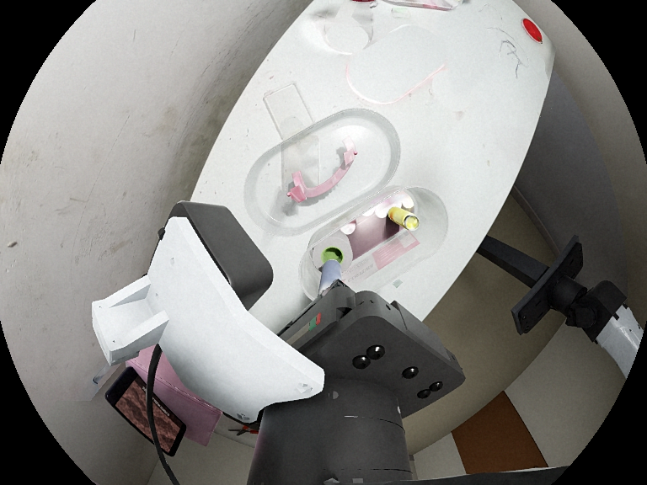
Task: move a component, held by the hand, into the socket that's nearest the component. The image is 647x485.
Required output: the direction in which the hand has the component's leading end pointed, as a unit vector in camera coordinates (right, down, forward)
[0.08, -0.29, 0.95]

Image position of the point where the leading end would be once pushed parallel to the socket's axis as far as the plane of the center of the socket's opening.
[331, 260]

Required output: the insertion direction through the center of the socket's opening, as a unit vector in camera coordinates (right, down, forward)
[0.02, -0.30, 0.96]

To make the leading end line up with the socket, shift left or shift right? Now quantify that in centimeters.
Right, 0.06 cm

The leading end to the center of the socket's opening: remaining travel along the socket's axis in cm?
Unclear at this size: probably 1.10 to 3.50 cm. A closer look would settle it.

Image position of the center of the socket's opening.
[332, 256]

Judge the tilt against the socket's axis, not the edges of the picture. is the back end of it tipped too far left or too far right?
left

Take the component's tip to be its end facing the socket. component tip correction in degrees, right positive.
-3

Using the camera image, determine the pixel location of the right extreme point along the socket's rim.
[342, 256]

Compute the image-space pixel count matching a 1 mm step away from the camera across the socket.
0.9

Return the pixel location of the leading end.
[332, 266]

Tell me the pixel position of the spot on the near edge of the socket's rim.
[331, 247]
